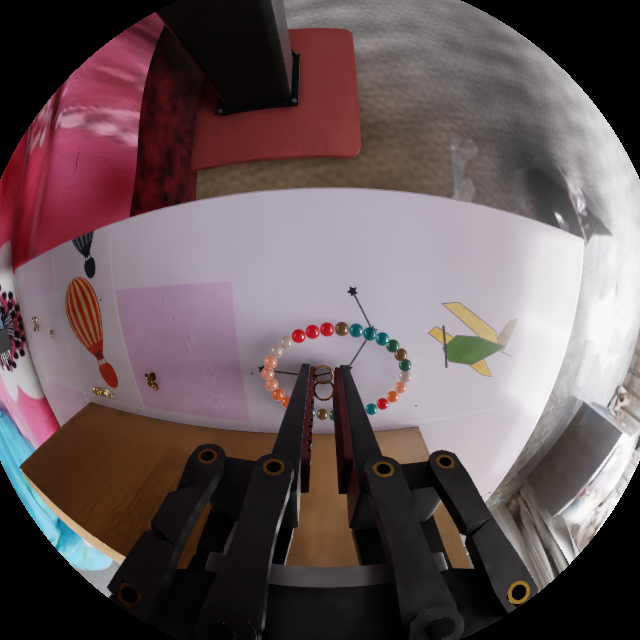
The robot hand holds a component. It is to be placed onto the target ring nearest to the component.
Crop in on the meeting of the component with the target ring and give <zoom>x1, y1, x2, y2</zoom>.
<zoom>270, 350, 370, 450</zoom>
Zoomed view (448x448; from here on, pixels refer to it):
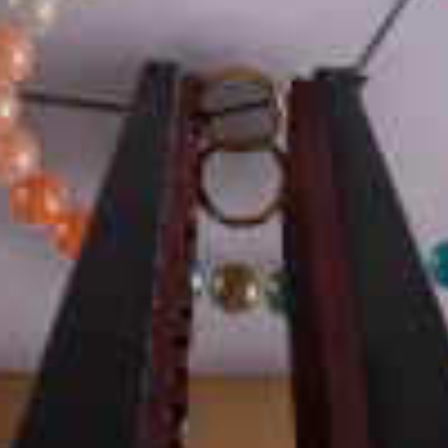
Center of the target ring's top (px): x=238, y=117
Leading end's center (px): x=238, y=179
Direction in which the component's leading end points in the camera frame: [-0.01, 0.10, 0.99]
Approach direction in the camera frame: [0.00, -0.28, 0.96]
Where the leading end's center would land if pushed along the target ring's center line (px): x=238, y=159

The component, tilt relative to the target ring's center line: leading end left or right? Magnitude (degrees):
1° left

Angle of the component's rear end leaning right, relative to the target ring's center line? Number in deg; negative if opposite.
1

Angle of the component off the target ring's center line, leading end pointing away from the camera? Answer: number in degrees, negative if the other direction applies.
22

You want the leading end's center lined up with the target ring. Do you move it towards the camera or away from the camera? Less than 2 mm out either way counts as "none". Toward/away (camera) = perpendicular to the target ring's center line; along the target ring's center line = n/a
Towards

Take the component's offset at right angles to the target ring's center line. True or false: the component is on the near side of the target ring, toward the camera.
False
